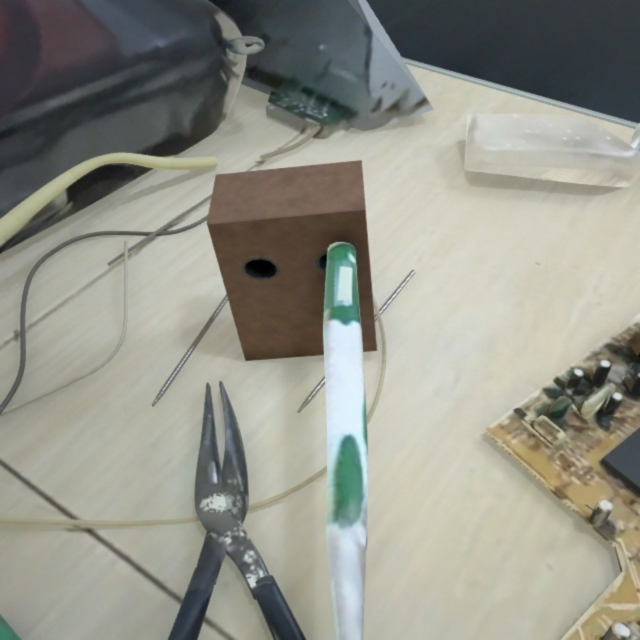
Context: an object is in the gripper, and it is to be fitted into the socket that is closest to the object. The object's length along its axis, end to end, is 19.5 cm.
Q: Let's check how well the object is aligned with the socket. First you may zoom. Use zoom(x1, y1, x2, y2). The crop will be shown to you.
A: zoom(260, 200, 400, 340)
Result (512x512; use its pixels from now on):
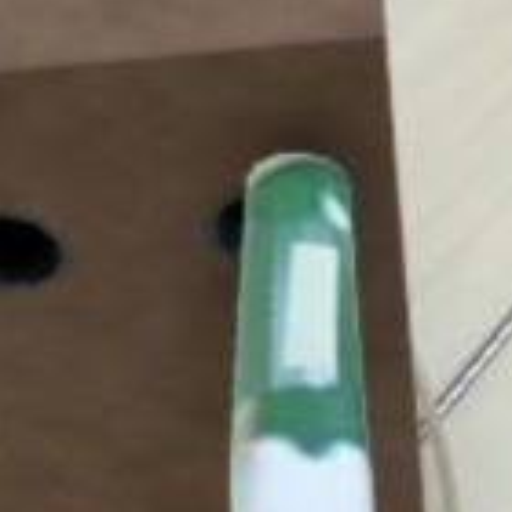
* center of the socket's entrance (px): (273, 229)
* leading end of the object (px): (298, 181)
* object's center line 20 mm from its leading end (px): (301, 321)
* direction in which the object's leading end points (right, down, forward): [0.00, -0.78, 0.62]
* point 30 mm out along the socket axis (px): (278, 417)
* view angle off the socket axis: 40°
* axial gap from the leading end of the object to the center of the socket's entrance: 2.1 mm
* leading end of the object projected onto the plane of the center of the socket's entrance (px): (297, 169)
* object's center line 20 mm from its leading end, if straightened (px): (302, 304)
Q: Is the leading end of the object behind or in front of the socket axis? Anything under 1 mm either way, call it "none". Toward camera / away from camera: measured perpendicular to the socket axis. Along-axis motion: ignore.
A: in front
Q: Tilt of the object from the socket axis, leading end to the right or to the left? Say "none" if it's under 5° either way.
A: none
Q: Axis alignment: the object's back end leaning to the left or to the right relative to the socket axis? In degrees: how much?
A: left, 1°
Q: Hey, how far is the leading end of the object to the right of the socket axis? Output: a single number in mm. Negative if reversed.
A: +2.8
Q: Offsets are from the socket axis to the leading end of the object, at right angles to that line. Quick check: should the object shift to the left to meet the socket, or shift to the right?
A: It should shift to the left.
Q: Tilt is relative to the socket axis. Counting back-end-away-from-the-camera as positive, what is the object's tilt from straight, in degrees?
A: 7 degrees
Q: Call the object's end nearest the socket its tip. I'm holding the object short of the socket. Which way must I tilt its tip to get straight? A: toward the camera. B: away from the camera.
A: B
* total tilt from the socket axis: 7°
